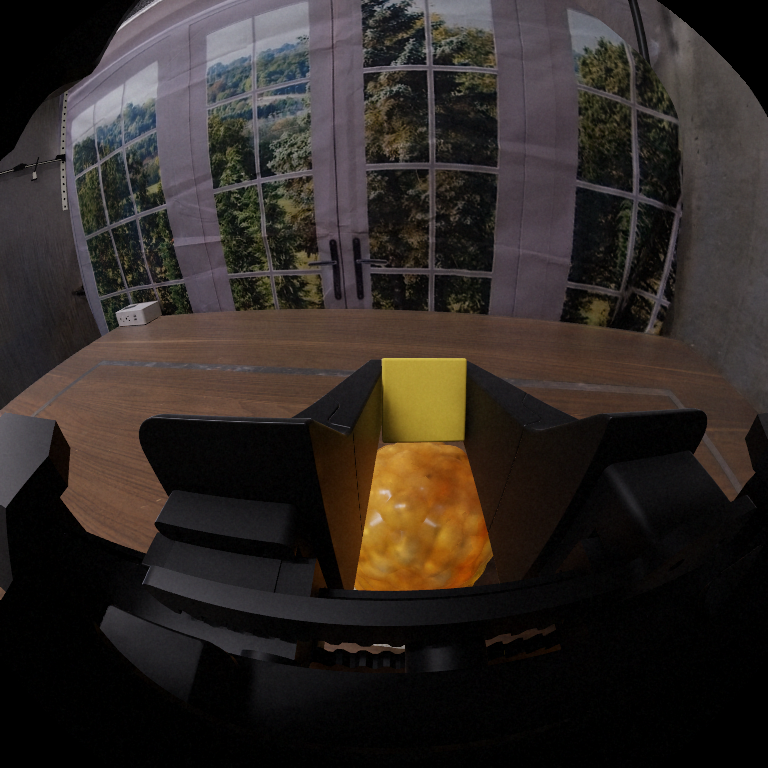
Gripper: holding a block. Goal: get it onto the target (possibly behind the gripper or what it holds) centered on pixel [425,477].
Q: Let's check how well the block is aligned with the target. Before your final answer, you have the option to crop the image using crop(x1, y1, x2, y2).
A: crop(300, 280, 600, 580)
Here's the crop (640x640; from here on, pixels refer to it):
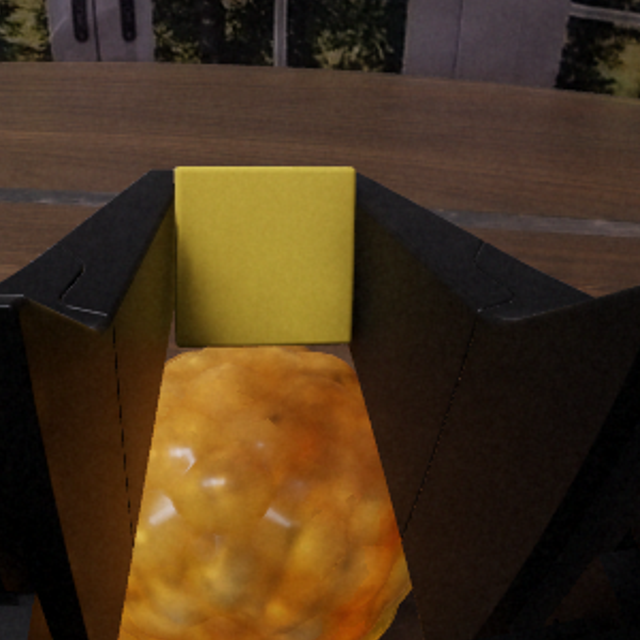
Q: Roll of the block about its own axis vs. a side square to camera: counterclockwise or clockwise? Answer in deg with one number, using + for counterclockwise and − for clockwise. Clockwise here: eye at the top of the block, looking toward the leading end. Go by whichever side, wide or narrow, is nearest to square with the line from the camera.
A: 7
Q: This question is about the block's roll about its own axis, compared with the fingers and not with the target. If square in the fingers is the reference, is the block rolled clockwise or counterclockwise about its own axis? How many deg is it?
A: 2° counterclockwise
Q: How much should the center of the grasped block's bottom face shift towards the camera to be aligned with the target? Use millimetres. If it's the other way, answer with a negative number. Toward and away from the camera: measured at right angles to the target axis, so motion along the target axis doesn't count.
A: -9.2
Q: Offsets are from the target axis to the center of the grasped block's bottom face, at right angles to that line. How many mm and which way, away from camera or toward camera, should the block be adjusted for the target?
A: 9.2 mm away from the camera.
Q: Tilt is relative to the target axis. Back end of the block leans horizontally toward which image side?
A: Left
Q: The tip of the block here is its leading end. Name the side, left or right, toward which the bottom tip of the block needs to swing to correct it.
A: left
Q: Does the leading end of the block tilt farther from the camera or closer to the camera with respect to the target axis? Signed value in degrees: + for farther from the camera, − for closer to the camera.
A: -27
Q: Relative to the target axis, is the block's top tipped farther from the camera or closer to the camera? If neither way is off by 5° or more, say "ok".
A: farther
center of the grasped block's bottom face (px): [254, 327]
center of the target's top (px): [266, 421]
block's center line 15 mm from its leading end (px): [256, 230]
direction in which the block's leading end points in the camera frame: [0.00, 1.00, 0.07]
